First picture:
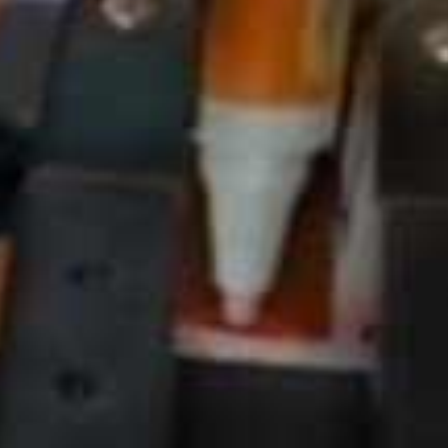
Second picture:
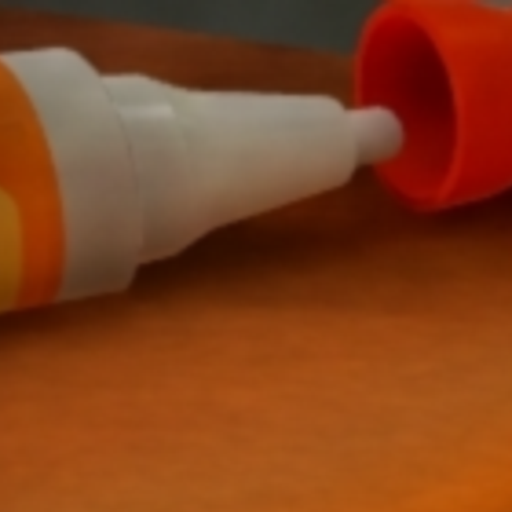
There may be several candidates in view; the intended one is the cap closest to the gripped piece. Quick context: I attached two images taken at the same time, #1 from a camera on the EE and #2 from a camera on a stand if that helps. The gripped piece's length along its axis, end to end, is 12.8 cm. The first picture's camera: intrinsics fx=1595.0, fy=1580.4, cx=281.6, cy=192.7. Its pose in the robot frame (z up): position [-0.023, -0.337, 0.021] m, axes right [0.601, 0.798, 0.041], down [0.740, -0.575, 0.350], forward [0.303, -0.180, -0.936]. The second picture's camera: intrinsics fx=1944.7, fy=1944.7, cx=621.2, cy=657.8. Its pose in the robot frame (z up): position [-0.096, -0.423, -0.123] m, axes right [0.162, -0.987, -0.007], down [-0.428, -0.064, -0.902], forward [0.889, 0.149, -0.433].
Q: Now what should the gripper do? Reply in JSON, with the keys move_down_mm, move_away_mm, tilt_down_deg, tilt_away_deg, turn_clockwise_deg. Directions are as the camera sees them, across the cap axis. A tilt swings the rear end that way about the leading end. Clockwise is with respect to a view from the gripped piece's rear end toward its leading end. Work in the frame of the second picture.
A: {"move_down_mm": -1.5, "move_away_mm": -0.4, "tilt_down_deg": 0, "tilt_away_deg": 1, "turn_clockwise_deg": 0}
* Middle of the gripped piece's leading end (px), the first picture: (239, 322)
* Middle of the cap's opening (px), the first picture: (238, 336)
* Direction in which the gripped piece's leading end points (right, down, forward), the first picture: [-0.09, 0.93, 0.35]
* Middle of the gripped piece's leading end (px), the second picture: (395, 132)
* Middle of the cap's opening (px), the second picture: (407, 108)
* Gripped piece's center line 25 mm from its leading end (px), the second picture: (69, 178)
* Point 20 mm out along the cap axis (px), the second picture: (151, 144)
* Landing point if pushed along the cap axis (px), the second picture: (408, 130)
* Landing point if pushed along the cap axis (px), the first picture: (239, 330)
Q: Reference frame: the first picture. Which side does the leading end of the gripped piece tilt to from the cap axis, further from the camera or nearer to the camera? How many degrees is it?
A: Further, 0.4 degrees
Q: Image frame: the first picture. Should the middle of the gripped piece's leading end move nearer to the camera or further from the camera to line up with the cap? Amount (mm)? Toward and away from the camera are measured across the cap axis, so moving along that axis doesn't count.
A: Nearer, 1.6 mm
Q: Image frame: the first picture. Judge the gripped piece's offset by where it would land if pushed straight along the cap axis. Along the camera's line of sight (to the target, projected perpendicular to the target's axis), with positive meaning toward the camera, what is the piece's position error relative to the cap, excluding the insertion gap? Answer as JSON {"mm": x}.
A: {"mm": -1.6}
